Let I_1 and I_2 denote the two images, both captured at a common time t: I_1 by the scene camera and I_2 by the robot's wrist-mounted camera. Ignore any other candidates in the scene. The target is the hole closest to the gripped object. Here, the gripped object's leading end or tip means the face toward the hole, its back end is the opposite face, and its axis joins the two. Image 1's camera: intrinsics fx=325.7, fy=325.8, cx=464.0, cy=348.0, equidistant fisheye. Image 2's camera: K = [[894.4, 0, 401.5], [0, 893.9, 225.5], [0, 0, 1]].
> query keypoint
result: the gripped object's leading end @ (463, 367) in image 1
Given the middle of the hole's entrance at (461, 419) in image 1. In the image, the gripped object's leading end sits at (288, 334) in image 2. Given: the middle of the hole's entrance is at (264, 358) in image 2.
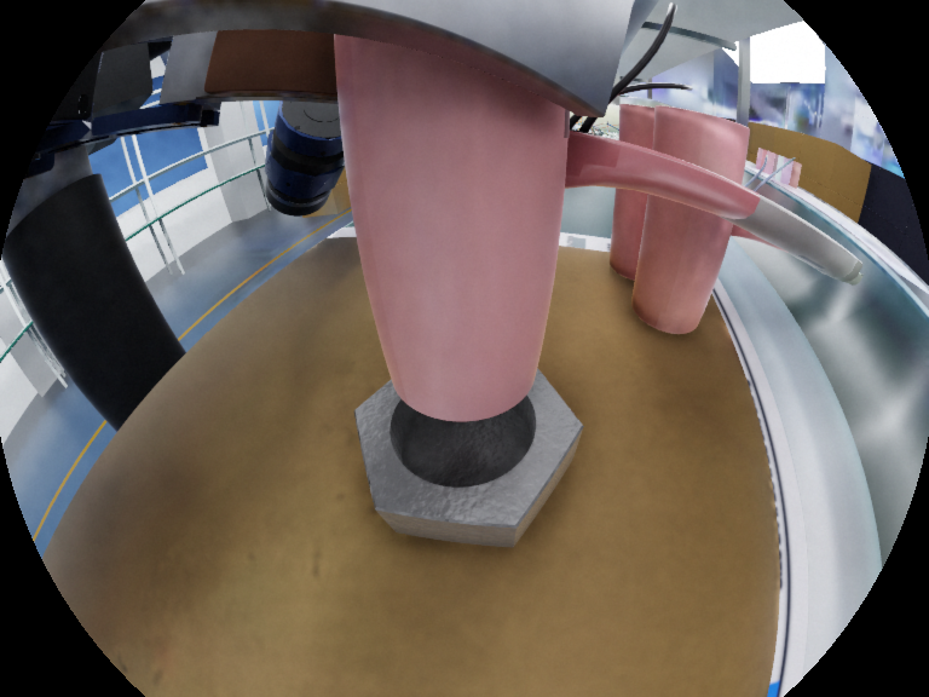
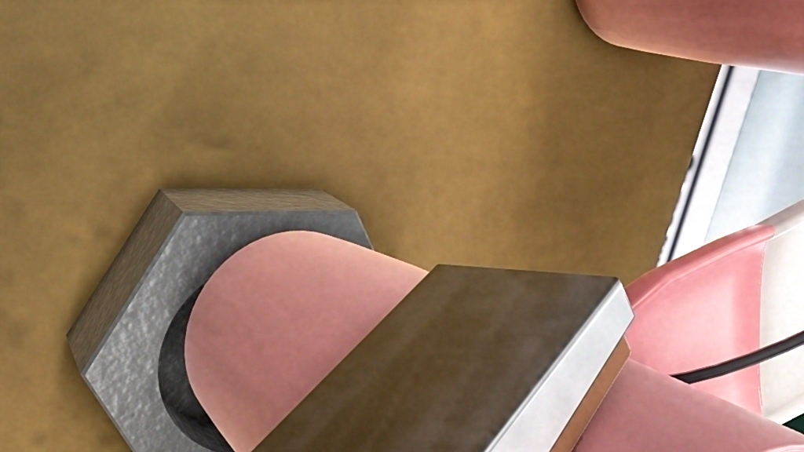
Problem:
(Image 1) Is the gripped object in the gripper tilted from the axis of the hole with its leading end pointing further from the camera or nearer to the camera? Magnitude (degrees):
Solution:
2° nearer
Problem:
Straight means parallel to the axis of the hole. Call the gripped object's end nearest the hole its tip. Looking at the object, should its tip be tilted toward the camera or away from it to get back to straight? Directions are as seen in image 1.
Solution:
away
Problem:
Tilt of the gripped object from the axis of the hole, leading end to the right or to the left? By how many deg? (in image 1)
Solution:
4° left
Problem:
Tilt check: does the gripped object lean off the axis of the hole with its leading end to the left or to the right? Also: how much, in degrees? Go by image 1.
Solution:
4° left
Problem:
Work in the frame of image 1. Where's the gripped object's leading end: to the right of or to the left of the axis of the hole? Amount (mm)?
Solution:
2.3 mm right
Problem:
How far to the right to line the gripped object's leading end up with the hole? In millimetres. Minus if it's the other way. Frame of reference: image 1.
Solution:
-2.3
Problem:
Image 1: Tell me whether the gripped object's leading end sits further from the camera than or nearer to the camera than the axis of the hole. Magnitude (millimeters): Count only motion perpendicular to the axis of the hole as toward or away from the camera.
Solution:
8.2 mm further
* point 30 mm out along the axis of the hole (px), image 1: (446, 326)
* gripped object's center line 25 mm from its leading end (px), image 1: (459, 276)
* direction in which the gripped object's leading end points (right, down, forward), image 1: [0.02, 0.78, 0.62]
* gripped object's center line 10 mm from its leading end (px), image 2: (313, 353)
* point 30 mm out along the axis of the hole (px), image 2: (328, 434)
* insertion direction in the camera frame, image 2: [-0.45, -0.25, 0.86]
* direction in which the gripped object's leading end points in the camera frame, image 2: [-0.51, -0.19, 0.84]
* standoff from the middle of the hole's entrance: 10.4 mm
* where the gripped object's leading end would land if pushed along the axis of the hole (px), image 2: (268, 314)
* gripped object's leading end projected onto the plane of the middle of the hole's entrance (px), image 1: (466, 394)
